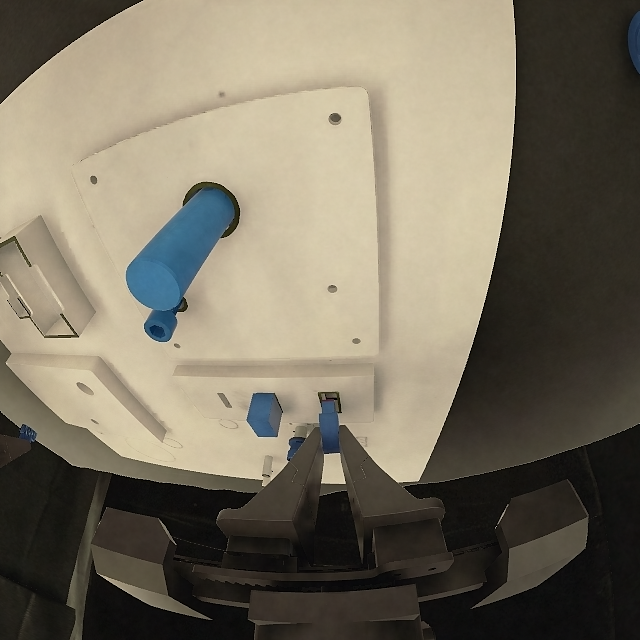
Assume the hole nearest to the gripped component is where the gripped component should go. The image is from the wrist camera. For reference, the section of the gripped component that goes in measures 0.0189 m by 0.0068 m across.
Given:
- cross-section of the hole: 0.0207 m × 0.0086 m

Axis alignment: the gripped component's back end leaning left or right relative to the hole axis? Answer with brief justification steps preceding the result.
Leading end at [329, 406]
20 mm back along its center line: [331, 439]
If it were straight, that would be at [327, 438]
The difference has a component of 3.8 px right
At about 1.89 px/mm, that's 3.8 / 1.89 = 2.0 mm
Its back end leans asin(2.0 / 20) = 6° that way, so its leading end points left
=> Right

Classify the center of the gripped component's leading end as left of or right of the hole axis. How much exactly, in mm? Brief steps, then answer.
Leading end at [329, 406], hole at [330, 403]
Gap along the axis ≈ 2.3 mm
Pushed straight in, it lands at [329, 403]
Its miss has a component of 0.7 px left
Scale that way ≈ 1.77 px/mm
Offset = 0.7 / 1.77 = 0.4 mm
=> Left, 0.4 mm

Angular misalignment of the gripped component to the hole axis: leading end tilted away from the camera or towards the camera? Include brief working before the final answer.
Leading end at [329, 406]
20 mm back along its center line: [331, 439]
If it were straight, that would be at [327, 438]
The difference has a component of 1.2 px away from the camera
At about 0.77 px/mm, that's 1.2 / 0.77 = 1.6 mm
Its back end leans asin(1.6 / 20) = 5° that way, so its leading end points towards the camera
=> Towards

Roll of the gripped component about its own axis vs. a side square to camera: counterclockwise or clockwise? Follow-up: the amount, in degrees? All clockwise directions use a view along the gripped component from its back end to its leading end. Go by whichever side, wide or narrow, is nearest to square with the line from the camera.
Counterclockwise, 4°

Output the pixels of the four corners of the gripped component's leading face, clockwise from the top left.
[321, 399], [333, 398], [336, 413], [325, 413]

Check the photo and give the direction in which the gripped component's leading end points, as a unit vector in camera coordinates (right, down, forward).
[-0.03, -0.75, 0.67]

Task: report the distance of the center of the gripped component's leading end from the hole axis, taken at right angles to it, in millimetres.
0.4 mm
